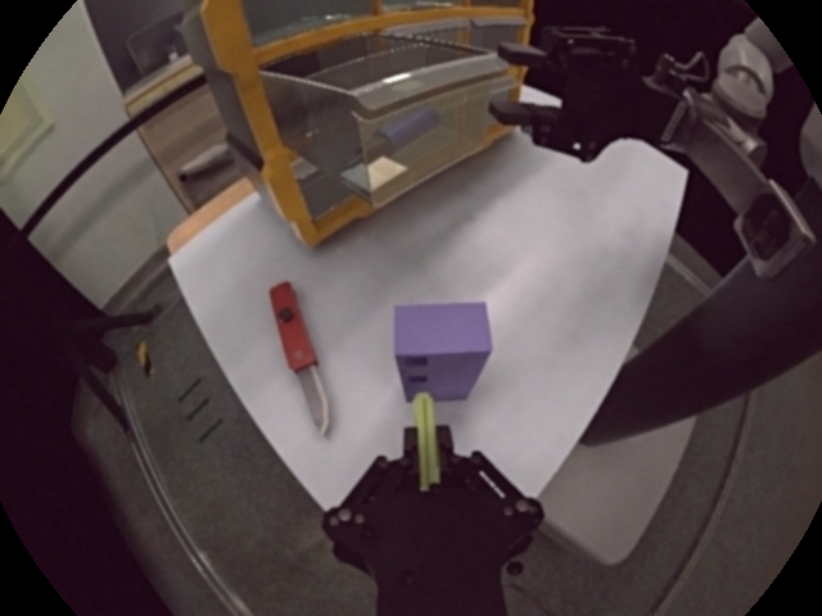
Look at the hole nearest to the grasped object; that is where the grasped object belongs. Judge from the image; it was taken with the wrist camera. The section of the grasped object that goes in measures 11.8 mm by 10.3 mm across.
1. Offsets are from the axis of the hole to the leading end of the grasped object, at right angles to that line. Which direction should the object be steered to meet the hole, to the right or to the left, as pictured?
It should be steered to the left.
